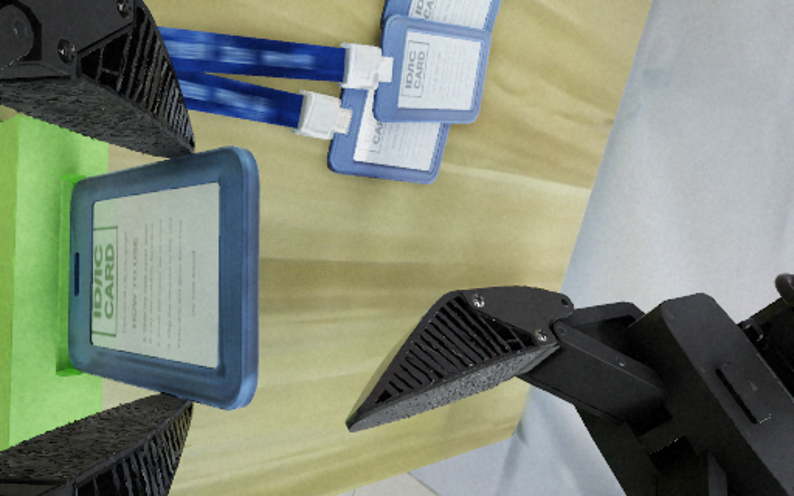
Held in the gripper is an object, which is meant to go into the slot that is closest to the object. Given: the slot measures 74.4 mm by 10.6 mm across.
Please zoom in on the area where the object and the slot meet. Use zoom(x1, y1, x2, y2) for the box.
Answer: zoom(0, 100, 380, 480)
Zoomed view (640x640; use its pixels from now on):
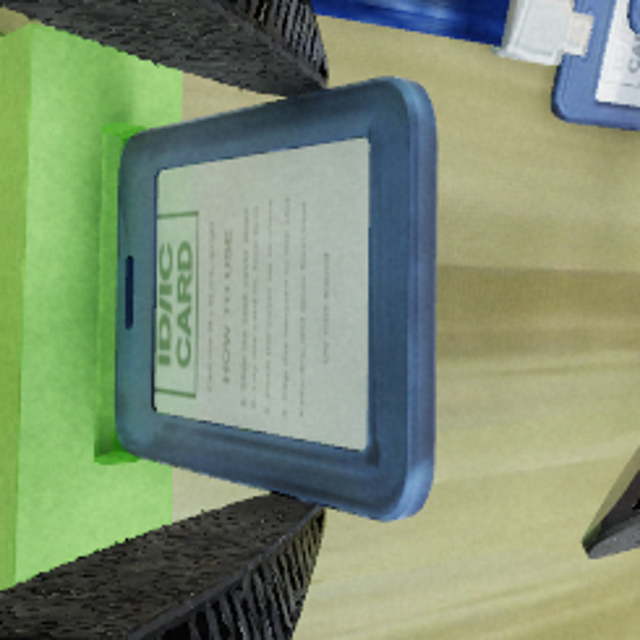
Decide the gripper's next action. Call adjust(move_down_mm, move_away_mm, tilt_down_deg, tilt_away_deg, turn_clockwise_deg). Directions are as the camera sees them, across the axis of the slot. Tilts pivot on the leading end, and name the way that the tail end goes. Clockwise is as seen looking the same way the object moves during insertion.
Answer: adjust(-0.1, 0.2, -1, 1, 1)
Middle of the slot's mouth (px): [124, 292]
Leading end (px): [126, 292]
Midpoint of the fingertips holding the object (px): [322, 292]
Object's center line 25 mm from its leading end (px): [176, 293]
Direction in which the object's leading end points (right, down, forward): [-0.74, 0.02, 0.67]
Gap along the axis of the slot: 1.9 mm
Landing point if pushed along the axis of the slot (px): [123, 292]
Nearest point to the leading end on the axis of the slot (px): [127, 292]
